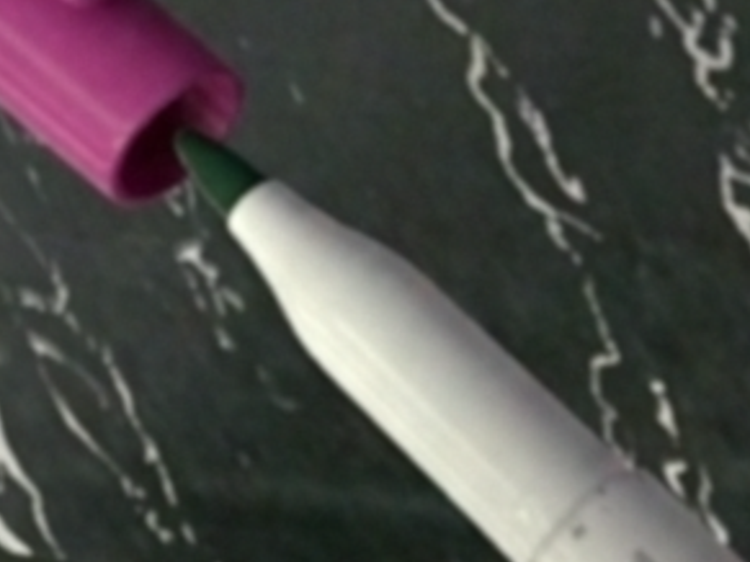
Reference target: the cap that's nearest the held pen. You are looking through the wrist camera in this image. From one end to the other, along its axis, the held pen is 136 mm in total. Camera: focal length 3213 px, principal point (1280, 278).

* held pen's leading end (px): (180, 132)
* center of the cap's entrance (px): (179, 138)
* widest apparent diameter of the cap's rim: 152 px
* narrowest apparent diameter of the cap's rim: 66 px
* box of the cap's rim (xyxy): [119, 79, 236, 197]
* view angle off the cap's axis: 65 degrees
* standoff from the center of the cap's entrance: 0.2 mm
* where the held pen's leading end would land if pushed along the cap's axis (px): (177, 129)
